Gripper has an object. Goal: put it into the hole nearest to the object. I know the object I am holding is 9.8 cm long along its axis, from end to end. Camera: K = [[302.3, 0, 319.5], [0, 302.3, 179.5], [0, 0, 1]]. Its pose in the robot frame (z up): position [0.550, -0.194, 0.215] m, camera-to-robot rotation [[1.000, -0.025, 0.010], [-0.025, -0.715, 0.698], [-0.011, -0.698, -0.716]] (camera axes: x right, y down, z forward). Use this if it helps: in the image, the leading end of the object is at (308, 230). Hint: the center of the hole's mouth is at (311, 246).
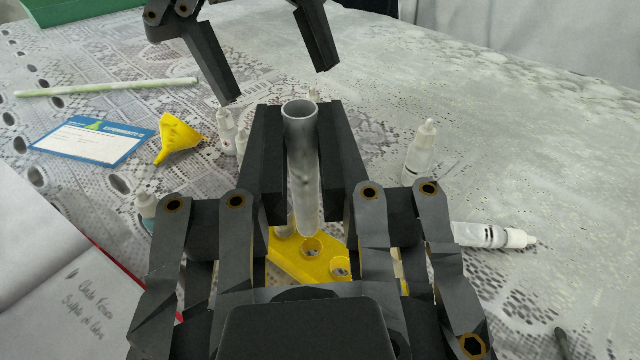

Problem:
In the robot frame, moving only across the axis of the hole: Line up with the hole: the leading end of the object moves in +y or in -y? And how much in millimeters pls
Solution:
4.4 mm +y

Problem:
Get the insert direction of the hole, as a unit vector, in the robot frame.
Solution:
[0.00, 0.00, -1.00]

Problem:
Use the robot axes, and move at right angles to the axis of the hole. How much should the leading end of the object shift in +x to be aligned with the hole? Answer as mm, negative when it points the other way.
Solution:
1.6

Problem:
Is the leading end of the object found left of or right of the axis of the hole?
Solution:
left

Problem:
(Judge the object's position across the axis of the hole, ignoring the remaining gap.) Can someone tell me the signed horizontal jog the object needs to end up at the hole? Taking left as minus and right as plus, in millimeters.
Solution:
+1.8 mm

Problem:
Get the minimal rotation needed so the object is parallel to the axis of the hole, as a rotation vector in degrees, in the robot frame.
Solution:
[-1, 0, 0]

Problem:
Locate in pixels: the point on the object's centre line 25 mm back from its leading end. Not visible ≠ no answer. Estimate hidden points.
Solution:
(306, 207)

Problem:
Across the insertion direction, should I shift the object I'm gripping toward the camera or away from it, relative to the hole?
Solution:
I should shift it away from the camera.

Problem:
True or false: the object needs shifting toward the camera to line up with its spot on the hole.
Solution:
False

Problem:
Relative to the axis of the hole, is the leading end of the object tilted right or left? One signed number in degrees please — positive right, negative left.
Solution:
0

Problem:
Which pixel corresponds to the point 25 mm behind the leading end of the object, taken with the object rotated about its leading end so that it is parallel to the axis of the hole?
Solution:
(306, 207)

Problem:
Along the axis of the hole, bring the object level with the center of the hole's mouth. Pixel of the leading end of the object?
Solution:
(309, 251)

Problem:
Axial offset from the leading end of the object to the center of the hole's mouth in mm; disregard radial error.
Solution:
28.2 mm

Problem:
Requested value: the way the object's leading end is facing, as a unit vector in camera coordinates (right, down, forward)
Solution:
[0.01, 0.69, 0.73]

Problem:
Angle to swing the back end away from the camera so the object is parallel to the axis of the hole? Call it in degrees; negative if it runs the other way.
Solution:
1
